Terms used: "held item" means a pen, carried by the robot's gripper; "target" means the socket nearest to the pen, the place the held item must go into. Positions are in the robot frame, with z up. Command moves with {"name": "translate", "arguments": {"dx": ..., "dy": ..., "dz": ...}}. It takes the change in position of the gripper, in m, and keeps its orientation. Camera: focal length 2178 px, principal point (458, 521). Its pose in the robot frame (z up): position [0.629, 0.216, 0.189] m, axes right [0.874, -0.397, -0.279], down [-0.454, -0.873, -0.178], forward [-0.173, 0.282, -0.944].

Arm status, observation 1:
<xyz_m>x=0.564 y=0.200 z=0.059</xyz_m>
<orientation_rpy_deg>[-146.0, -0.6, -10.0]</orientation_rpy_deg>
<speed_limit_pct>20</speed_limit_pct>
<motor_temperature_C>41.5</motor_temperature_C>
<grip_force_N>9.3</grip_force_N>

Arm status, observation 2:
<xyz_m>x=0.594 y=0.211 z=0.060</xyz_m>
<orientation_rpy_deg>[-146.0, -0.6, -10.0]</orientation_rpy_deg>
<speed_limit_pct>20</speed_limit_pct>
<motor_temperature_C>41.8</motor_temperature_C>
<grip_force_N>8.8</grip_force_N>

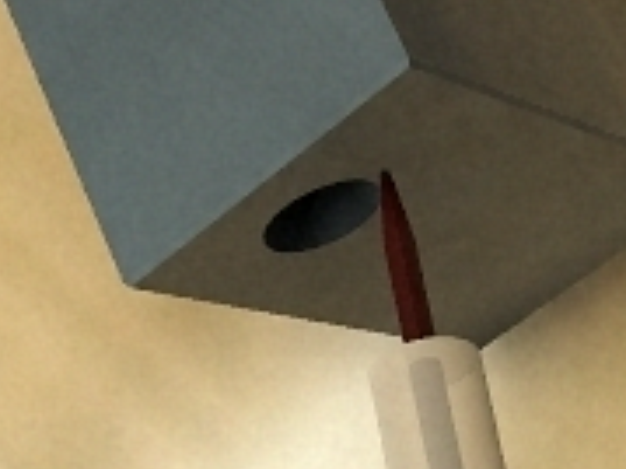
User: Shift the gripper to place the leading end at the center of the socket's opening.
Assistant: {"name": "translate", "arguments": {"dx": -0.006, "dy": 0.001, "dz": -0.004}}
